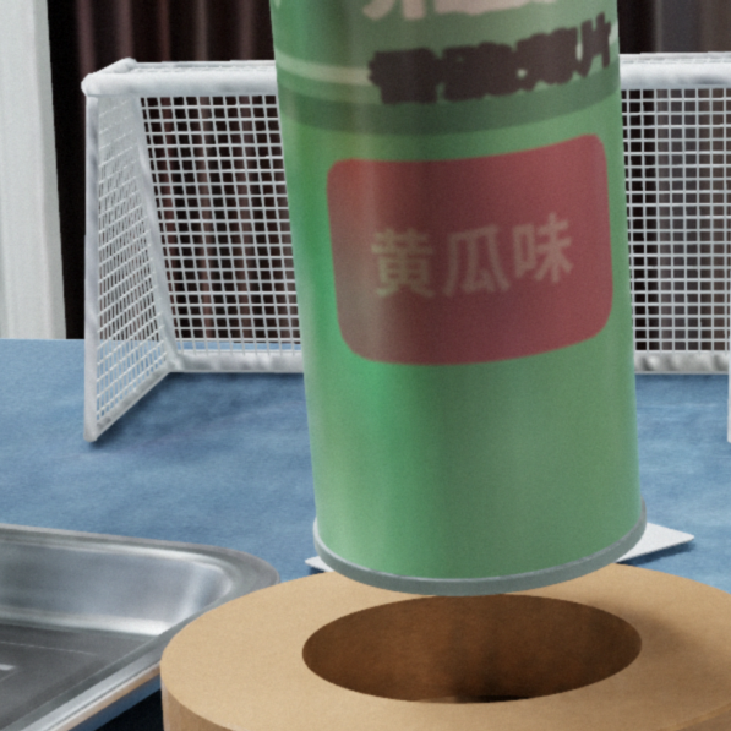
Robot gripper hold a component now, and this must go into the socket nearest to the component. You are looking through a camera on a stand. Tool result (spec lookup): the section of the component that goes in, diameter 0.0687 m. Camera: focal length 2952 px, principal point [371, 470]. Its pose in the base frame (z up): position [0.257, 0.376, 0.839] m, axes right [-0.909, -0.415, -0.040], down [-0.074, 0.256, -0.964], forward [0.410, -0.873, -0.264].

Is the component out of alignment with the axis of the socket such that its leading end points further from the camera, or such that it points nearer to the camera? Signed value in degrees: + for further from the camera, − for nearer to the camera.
6
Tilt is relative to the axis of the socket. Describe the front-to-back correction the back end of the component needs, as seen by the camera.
Leaning away from the camera
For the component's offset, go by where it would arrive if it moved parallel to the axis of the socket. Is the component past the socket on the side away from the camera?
Yes
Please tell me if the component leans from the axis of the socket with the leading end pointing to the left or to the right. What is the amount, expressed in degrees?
2° right
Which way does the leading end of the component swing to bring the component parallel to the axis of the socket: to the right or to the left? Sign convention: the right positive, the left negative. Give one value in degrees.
-2
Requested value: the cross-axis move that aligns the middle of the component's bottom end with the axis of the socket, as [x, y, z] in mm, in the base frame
[-0.7, 7.9, 0.0]
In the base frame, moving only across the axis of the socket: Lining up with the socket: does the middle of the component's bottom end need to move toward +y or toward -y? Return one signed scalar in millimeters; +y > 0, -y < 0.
7.9
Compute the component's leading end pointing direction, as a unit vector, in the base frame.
[0.01, -0.10, -0.99]
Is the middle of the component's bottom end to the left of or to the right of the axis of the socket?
right
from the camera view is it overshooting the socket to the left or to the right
to the right
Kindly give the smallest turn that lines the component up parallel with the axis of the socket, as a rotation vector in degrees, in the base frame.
[6, 0, 0]
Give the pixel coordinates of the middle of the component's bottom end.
[479, 529]
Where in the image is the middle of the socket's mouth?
[471, 645]
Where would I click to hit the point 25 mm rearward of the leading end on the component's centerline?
[472, 416]
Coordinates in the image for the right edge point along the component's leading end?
[646, 519]
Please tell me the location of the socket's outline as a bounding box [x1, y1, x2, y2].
[303, 593, 641, 703]
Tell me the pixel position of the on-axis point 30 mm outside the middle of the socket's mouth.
[467, 505]
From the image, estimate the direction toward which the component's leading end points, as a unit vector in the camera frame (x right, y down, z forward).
[0.08, 0.93, 0.36]
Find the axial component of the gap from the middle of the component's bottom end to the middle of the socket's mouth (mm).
22.6
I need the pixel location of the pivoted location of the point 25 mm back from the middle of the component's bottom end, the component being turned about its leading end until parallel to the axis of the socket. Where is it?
[476, 412]
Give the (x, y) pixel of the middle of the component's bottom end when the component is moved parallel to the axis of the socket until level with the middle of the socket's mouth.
[483, 633]
